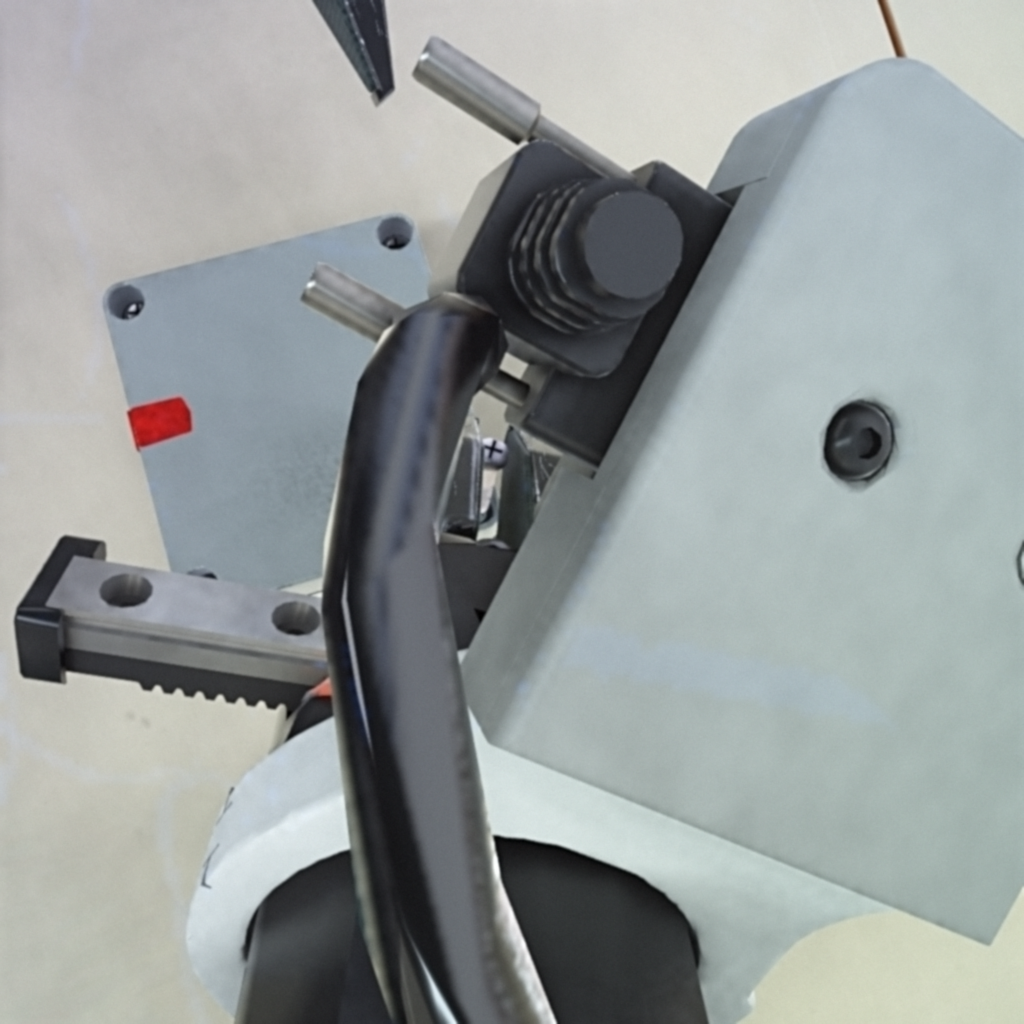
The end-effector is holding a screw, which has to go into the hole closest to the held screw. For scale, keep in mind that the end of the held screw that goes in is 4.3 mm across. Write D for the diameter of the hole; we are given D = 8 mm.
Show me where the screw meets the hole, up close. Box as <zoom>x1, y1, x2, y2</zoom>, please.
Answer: <zoom>420, 430, 560, 570</zoom>
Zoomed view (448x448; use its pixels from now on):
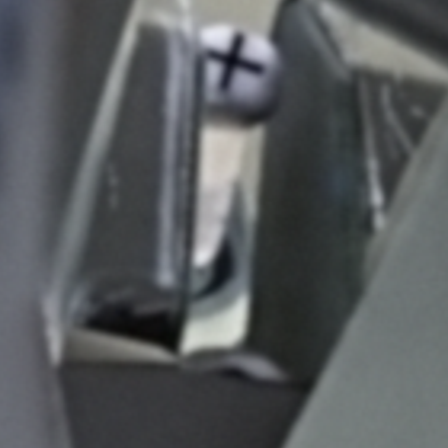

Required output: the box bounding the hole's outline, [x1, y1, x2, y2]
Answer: [126, 187, 241, 303]

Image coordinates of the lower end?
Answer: [186, 245]

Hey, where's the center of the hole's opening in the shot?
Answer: [184, 245]

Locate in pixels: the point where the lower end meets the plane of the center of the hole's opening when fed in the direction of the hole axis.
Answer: [185, 251]

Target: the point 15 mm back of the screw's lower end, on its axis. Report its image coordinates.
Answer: [213, 134]

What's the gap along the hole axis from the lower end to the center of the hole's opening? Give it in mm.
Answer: Can't tell exactly when looking along the axis: about 0 to 9 mm. A side view would help.

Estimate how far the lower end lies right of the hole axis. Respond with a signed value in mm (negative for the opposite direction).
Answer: +0.1

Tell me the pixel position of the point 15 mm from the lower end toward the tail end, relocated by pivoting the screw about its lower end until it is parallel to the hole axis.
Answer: [192, 209]

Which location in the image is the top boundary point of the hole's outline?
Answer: [184, 187]

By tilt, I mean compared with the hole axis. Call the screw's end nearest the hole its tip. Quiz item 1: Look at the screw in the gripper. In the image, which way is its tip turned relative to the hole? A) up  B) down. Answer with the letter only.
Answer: B

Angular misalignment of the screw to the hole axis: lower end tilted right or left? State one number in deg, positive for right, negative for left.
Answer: -5

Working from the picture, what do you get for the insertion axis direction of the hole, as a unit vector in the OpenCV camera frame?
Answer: [-0.06, 0.15, 0.99]
